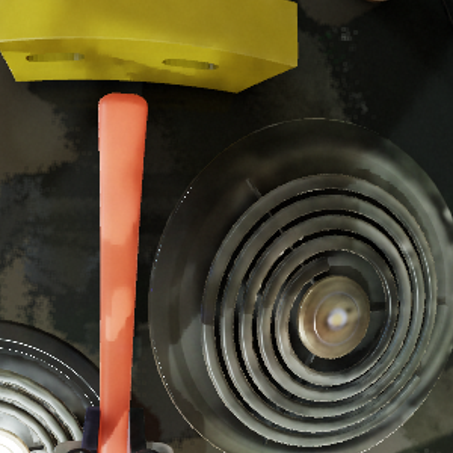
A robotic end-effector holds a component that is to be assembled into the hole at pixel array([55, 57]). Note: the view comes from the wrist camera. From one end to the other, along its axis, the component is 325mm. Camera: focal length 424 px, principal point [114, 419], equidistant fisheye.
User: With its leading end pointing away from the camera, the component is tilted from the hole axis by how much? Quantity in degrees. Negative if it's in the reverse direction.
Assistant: 3
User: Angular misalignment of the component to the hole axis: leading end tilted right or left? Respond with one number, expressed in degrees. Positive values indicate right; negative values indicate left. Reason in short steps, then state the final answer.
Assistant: Leading end at [123, 94]
50 mm back along its center line: [120, 207]
If it were straight, that would be at [121, 207]
The difference has a component of 1.4 px left
At about 2.39 px/mm, that's 1.4 / 2.39 = 0.6 mm
Its tail end leans asin(0.6 / 50) = 1° that way, so its leading end points right
So: 1
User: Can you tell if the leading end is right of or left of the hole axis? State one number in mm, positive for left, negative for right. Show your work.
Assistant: Leading end at [123, 94], hole at [55, 57]
Gap along the axis ≈ 16.1 mm
Pushed straight in, it lands at [124, 60]
Its miss has a component of 69.3 px right
Scale that way ≈ 2.5 px/mm
Offset = 69.3 / 2.5 = 27.7 mm
So: -27.7
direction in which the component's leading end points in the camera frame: [0.03, -0.88, -0.47]
